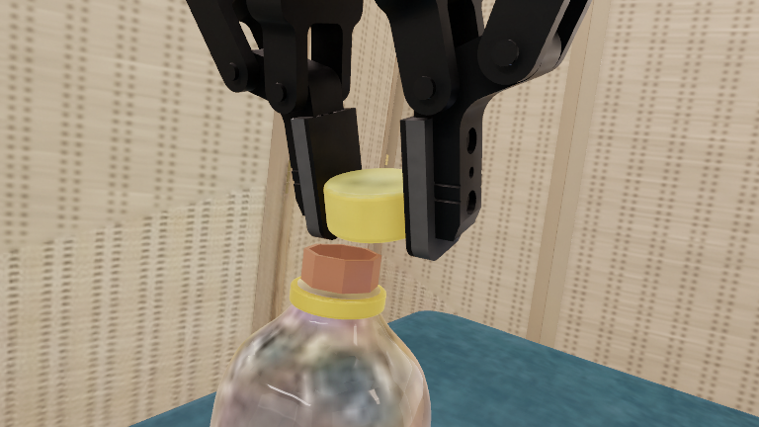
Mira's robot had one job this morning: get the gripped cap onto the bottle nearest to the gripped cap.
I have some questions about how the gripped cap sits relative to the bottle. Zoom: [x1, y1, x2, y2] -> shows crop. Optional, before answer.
[310, 130, 580, 400]
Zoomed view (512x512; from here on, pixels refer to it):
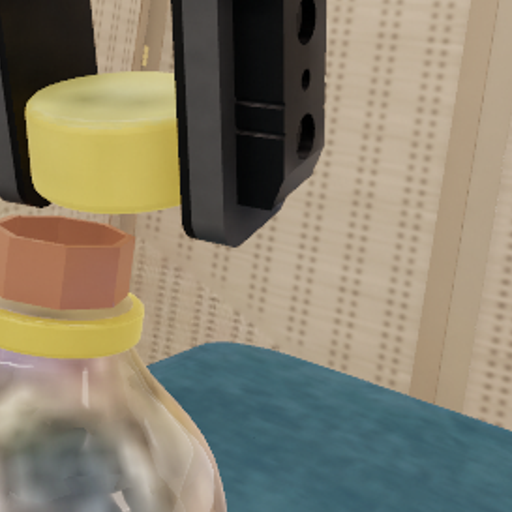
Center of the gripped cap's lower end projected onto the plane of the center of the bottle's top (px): [119, 245]
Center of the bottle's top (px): [62, 230]

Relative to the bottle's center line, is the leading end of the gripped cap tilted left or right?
Right

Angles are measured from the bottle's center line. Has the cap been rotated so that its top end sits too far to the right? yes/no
no

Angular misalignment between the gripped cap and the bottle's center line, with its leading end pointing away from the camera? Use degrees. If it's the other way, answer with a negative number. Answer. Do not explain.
13
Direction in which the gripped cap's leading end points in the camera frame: [0.05, 0.94, 0.34]
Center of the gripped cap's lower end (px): [127, 179]
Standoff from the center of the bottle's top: 10.6 mm

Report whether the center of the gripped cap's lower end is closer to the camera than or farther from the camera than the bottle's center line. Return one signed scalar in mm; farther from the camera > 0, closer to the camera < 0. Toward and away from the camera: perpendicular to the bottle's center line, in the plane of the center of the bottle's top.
-6.8

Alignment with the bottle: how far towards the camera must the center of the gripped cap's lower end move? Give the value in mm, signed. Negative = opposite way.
-6.8
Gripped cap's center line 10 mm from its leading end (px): [124, 117]
